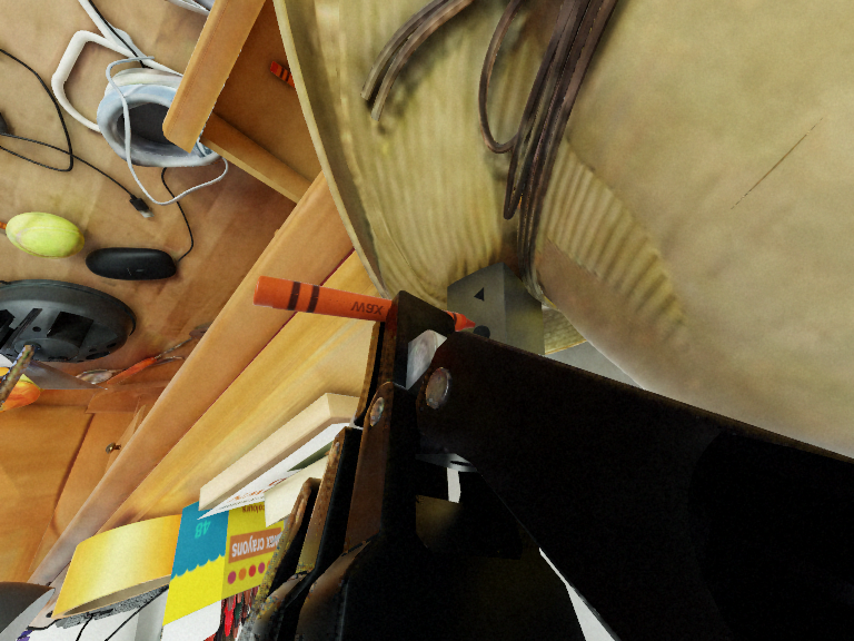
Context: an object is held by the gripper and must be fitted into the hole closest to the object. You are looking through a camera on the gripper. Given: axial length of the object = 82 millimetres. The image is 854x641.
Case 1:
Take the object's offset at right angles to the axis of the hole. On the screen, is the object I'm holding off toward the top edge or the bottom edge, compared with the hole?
top
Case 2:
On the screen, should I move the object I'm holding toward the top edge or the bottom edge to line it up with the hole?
bottom
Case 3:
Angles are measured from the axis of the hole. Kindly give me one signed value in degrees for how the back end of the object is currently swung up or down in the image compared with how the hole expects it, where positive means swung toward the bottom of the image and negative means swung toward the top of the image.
+3.0°
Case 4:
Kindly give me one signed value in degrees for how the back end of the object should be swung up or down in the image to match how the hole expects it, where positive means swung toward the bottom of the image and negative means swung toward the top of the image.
-3.0°
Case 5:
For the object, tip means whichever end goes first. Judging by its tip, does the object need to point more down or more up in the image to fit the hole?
down
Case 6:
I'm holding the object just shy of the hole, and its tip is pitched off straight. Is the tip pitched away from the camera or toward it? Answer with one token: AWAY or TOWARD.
AWAY
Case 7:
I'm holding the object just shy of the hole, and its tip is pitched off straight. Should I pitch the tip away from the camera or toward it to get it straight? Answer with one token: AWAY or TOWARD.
TOWARD
